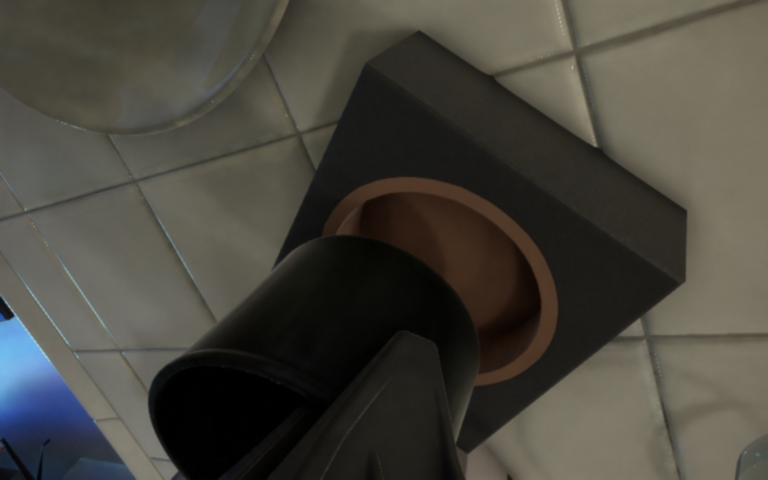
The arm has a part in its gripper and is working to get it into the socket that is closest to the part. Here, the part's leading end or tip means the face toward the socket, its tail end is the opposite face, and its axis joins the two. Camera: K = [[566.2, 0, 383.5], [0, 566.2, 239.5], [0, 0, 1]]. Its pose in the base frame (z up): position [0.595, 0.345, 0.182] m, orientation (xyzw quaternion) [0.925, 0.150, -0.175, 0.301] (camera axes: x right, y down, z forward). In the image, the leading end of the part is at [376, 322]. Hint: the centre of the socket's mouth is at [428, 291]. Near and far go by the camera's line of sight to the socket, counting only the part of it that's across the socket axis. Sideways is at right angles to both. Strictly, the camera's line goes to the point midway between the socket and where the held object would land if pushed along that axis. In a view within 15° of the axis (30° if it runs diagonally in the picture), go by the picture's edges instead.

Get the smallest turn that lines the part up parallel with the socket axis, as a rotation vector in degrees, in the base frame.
[0, -1, 0]
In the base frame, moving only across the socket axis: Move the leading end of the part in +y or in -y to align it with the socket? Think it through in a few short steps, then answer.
Move right ≈ 8.6 mm, along [0.98, -0.22, 0.00]
Move away from the camera ≈ -9.5 mm, along [-0.22, -0.98, 0.00]
y: 8.6 × -0.22 + -9.5 × -0.98 = 7.4 mm
Answer: +y
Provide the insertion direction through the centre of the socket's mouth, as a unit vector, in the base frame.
[0.00, 0.00, -1.00]
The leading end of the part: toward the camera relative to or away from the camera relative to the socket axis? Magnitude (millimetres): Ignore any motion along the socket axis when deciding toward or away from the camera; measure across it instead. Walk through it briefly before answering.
Leading end at [376, 322], socket at [428, 291]
Gap along the axis ≈ 15.9 mm
Pushed straight in, it lands at [396, 294]
Its miss has a component of 20.2 px away from the camera
Scale that way ≈ 2.14 px/mm
Offset = 20.2 / 2.14 = 9.4 mm
Answer: 9.4 mm away
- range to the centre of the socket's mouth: 19.0 cm
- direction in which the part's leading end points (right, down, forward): [0.39, -0.51, 0.76]
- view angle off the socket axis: 42°
